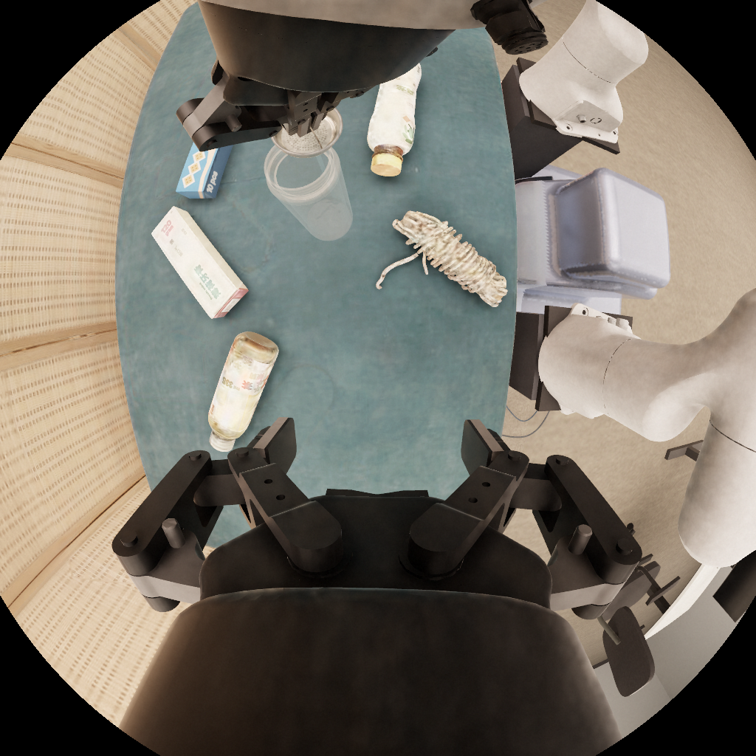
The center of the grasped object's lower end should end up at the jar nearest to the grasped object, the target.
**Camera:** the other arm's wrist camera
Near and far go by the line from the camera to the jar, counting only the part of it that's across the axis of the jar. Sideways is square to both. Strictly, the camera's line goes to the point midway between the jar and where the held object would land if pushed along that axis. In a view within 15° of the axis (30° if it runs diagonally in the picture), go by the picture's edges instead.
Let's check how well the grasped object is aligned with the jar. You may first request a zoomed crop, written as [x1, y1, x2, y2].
[230, 70, 400, 240]
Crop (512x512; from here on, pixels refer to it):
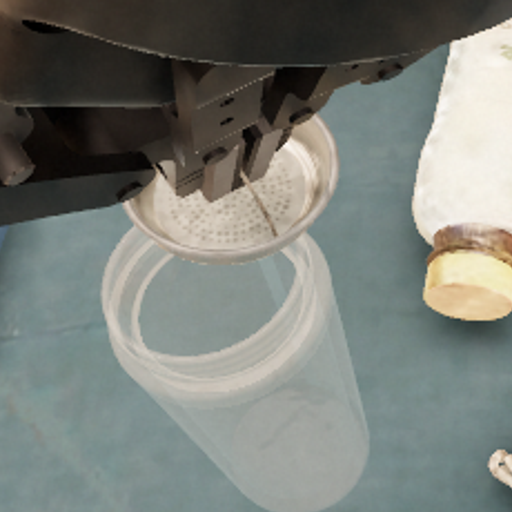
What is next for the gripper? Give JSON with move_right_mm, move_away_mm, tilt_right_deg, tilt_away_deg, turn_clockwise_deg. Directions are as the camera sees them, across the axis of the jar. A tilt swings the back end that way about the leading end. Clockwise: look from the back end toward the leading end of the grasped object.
{"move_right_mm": -15.7, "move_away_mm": -2.6, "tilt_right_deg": -8, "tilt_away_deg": 8, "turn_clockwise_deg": 0}
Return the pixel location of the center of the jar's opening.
(200, 271)
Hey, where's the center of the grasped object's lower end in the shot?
(230, 193)
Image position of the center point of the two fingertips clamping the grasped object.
(216, 150)
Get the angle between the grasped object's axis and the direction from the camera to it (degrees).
28°
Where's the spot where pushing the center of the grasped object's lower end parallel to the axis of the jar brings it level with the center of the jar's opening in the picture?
(249, 240)
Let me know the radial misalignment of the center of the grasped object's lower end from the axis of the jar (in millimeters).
15.9 mm
